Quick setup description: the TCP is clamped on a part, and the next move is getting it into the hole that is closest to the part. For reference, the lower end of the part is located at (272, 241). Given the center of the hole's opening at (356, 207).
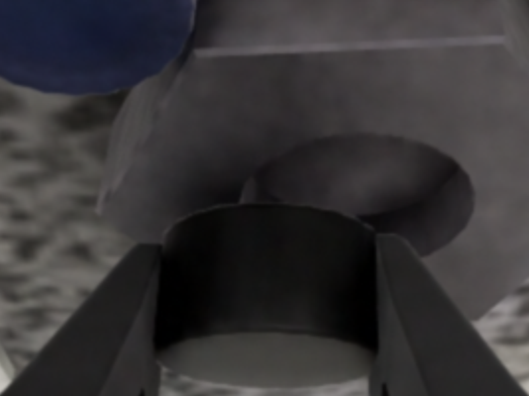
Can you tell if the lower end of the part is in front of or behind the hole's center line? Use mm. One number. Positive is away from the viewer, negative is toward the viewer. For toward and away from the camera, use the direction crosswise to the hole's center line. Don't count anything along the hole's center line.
1.3
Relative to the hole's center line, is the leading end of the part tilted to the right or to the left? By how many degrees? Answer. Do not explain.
Right, 1°
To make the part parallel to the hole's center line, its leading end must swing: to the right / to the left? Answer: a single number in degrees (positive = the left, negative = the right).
1
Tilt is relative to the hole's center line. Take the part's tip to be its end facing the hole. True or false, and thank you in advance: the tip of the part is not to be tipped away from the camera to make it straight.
False
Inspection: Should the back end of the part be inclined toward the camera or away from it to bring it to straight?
The back end should be inclined 13° toward the camera.
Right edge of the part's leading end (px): (384, 242)
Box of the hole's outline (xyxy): [239, 132, 475, 271]
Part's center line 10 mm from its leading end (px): (269, 333)
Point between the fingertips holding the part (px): (266, 285)
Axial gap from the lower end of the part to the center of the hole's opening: 3.6 mm
